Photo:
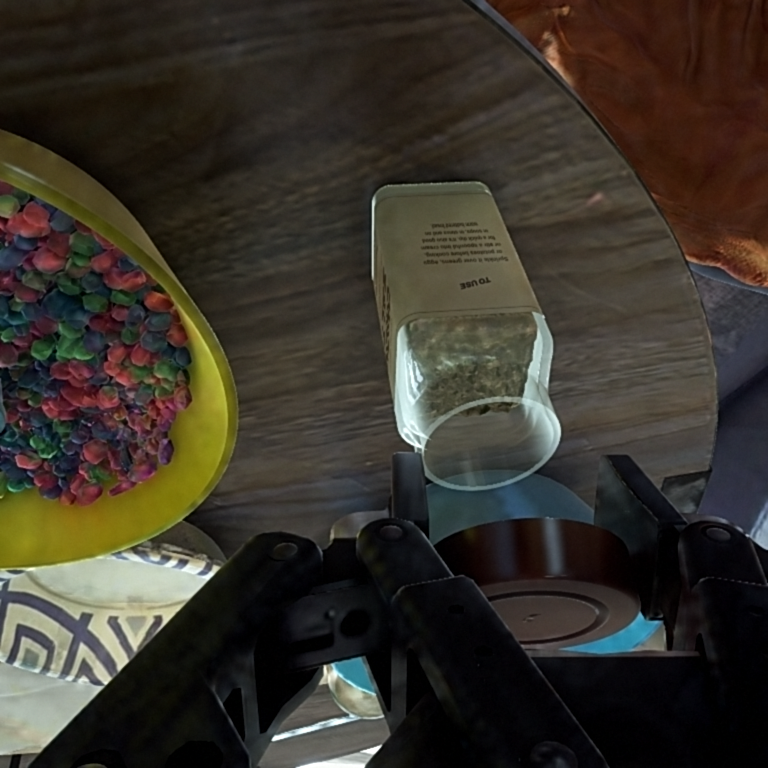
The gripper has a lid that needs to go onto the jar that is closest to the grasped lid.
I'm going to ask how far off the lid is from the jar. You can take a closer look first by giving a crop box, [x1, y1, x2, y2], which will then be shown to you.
[310, 220, 720, 630]
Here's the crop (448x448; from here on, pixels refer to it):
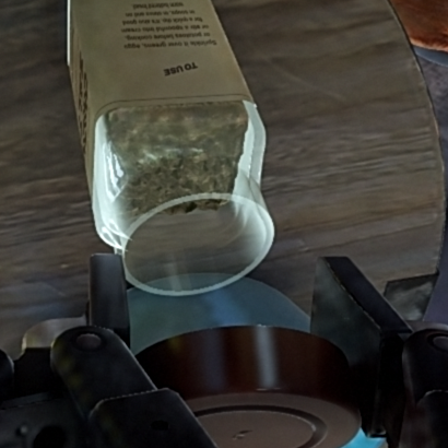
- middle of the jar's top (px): [195, 248]
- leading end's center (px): [232, 375]
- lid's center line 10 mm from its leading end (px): [238, 424]
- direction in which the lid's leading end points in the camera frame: [0.01, -0.79, 0.62]
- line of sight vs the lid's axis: 67°
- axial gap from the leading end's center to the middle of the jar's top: 38 mm
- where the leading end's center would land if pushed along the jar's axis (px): [192, 232]
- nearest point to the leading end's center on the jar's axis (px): [234, 389]
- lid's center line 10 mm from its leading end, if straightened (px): [246, 422]
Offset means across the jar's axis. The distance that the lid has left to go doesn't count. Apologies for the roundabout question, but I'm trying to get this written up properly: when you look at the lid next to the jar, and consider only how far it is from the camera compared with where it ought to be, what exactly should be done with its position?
Move it farther from the camera
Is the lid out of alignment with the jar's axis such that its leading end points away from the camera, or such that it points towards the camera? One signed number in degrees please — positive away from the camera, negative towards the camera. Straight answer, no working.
-4
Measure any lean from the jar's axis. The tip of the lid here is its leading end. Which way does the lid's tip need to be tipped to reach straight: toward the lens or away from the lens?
Away from the lens, by 4°.
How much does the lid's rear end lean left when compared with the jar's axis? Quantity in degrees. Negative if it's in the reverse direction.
9
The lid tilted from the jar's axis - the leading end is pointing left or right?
right
